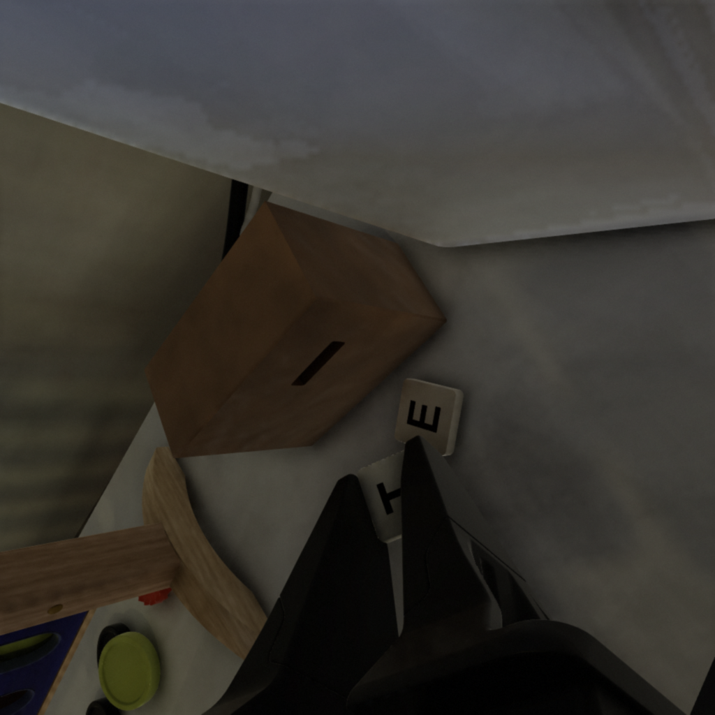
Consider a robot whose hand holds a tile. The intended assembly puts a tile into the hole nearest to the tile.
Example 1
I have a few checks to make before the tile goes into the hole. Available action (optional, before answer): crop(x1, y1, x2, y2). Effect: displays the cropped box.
crop(220, 260, 470, 510)
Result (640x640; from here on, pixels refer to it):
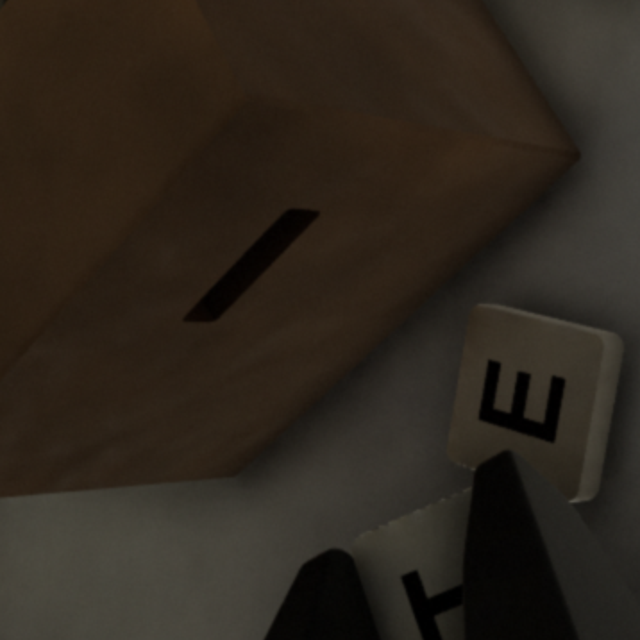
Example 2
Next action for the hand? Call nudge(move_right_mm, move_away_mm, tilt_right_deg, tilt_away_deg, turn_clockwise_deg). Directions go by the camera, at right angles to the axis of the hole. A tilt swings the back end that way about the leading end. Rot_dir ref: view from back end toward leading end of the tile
nudge(-6.1, -6.1, 7, 1, -28)
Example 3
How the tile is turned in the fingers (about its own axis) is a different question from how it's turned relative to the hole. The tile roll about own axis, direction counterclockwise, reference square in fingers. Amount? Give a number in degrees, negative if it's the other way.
-18
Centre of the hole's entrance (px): [249, 267]
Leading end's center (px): [436, 507]
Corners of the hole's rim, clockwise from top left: [287, 207], [323, 211], [214, 322], [179, 321]
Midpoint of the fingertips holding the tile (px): [430, 539]
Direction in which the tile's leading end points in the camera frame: [-0.31, -0.84, 0.45]
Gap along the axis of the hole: 30.8 mm
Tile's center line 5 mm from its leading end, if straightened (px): [459, 550]
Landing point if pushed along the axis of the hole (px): [311, 264]
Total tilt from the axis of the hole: 7°
